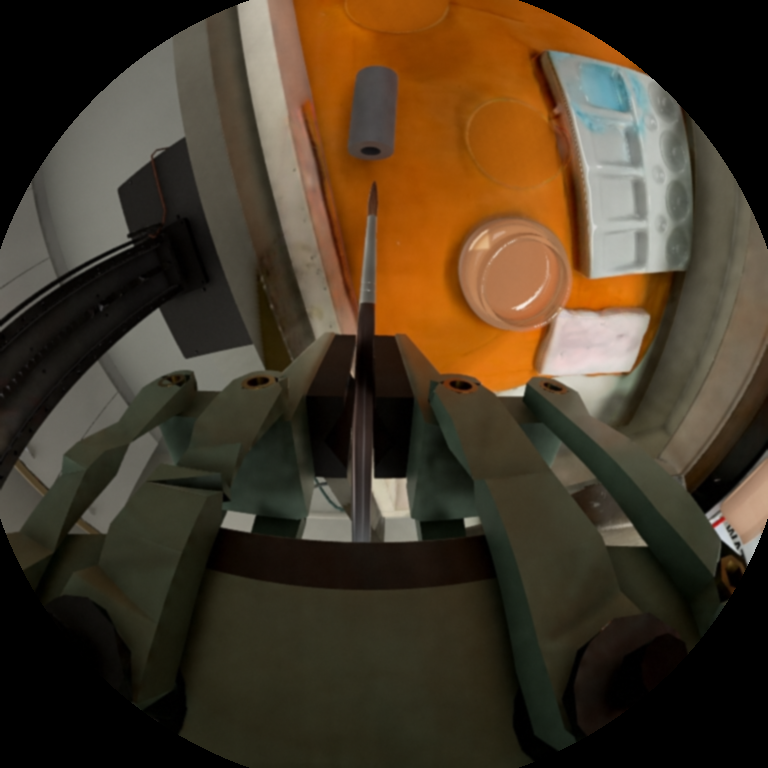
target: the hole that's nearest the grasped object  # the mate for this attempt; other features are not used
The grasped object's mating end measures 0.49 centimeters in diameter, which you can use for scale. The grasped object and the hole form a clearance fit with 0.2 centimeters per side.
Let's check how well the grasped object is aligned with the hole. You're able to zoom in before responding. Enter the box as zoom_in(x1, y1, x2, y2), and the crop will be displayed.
zoom_in(280, 100, 420, 240)
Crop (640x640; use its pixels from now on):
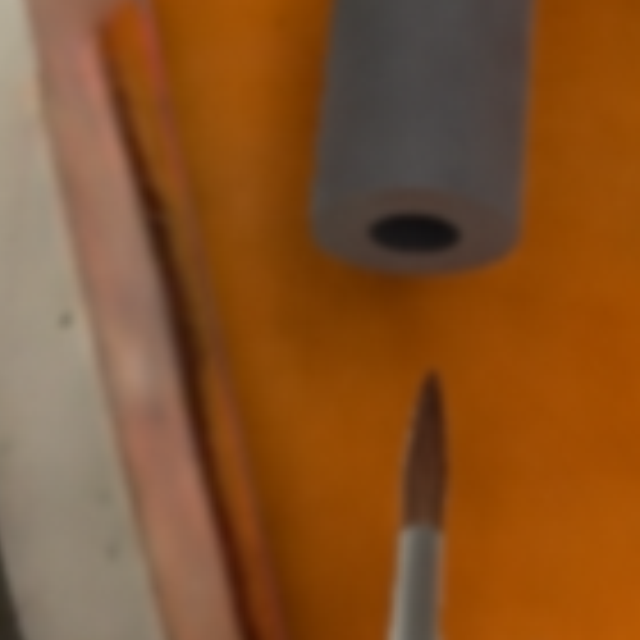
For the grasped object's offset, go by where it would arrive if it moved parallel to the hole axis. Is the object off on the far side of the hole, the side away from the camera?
No
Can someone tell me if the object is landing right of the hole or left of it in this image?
It's landing right of it.
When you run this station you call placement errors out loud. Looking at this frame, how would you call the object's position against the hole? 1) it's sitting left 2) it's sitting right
2
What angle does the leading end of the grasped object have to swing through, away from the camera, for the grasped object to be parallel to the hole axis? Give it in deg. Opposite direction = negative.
-13
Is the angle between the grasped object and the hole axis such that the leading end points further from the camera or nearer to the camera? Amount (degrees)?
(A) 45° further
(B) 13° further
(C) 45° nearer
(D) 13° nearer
B
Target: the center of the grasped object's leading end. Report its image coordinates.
(432, 370)
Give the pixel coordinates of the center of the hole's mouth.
(414, 234)
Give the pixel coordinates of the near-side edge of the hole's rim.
(415, 213)
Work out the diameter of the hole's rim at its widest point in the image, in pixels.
94 px
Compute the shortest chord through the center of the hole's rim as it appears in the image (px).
39 px
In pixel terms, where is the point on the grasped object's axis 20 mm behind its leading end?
(420, 549)
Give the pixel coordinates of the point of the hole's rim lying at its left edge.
(367, 232)
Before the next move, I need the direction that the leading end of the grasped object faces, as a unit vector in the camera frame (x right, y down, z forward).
[0.04, -0.99, -0.11]
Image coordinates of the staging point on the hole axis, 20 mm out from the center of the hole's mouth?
(401, 409)
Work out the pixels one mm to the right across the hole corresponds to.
10.4
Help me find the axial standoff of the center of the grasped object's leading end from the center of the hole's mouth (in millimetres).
17 mm
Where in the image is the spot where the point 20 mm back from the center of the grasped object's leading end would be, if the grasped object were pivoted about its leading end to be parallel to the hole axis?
(420, 566)
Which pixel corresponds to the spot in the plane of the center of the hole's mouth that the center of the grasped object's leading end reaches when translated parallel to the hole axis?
(443, 219)
